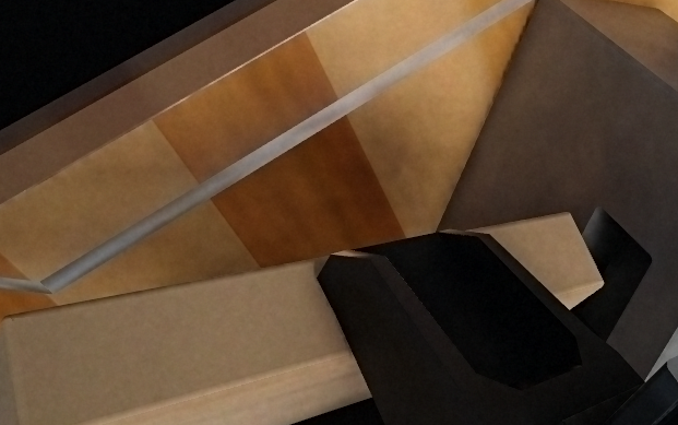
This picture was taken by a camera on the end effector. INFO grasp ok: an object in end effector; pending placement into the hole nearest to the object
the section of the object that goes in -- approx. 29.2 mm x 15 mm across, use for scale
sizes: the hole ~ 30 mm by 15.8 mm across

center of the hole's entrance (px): (590, 293)
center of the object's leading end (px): (540, 283)
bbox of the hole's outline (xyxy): [534, 203, 653, 381]
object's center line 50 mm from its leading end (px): (296, 333)
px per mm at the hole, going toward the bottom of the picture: 5.5
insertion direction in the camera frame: [0.74, 0.04, 0.67]
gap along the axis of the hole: 10.1 mm
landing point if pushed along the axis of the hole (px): (578, 278)

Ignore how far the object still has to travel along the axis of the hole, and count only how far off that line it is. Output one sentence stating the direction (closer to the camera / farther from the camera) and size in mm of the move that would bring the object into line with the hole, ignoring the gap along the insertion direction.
Move it 2.5 mm closer to the camera.

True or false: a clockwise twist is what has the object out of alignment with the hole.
True

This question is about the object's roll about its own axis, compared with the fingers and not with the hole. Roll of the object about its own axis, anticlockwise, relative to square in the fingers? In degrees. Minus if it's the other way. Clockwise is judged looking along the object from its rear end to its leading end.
-11

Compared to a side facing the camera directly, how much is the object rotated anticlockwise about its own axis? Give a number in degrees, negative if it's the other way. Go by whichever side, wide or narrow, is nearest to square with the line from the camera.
+18
